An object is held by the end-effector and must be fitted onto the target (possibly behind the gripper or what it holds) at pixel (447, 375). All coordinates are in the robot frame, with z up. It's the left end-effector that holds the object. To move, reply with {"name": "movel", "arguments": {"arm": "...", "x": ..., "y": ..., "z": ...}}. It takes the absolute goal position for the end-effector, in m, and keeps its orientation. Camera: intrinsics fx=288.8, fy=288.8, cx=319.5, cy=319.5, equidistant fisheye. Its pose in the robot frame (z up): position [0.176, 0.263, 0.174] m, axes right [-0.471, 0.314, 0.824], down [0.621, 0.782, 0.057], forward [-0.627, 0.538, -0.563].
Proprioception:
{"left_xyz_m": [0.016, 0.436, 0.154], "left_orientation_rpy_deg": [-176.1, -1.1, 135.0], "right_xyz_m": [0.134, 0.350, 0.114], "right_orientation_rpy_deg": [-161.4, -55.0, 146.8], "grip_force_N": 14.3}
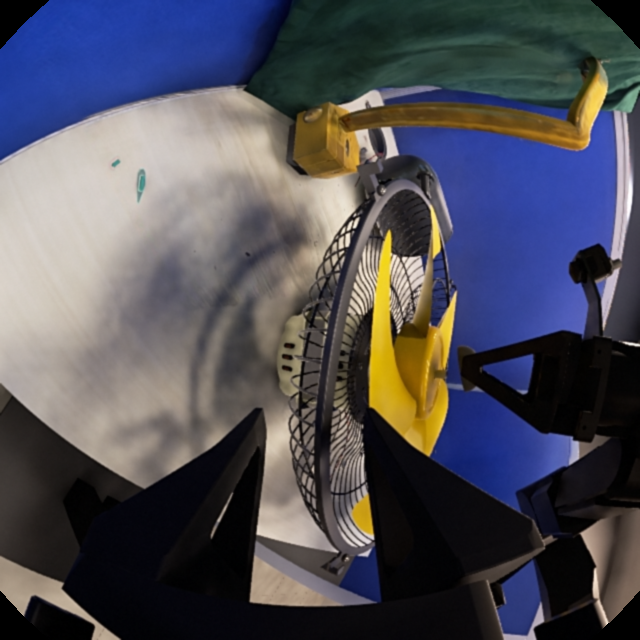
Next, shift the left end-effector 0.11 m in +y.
{"name": "movel", "arguments": {"arm": "left", "x": 0.016, "y": 0.546, "z": 0.154}}
